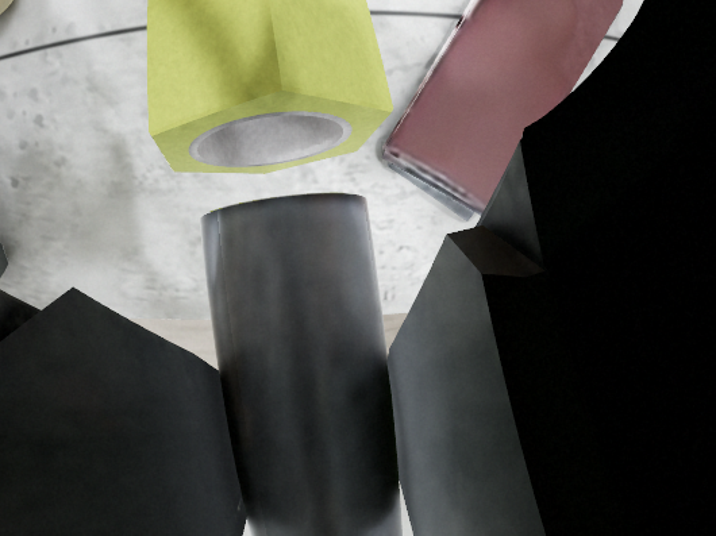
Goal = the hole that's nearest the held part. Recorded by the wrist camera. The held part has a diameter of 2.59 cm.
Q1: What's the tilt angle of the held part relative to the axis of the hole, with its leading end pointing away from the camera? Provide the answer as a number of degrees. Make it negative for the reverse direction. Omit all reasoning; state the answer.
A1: 0

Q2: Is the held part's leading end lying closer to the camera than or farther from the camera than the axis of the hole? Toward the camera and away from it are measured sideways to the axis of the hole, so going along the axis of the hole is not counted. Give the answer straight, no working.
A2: Closer

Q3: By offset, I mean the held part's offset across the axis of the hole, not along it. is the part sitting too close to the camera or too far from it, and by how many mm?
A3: too close to the camera, 12.2 mm

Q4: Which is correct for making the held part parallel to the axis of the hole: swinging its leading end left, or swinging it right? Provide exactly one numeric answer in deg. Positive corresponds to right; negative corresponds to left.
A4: -1

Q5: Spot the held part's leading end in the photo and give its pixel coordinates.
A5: (283, 209)

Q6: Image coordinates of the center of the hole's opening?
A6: (270, 143)

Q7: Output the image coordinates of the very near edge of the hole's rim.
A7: (266, 117)

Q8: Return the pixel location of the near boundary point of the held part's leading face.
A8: (281, 195)

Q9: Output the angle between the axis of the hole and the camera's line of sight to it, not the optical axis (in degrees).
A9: 72

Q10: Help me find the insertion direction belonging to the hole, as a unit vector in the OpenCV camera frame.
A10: [-0.15, -0.98, 0.14]

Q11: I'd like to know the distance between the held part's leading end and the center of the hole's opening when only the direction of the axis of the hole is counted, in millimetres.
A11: 14.8

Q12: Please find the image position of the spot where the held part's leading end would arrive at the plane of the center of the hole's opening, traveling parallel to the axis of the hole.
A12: (270, 120)

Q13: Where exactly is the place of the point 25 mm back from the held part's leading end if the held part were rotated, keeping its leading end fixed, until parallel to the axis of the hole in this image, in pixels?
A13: (306, 368)
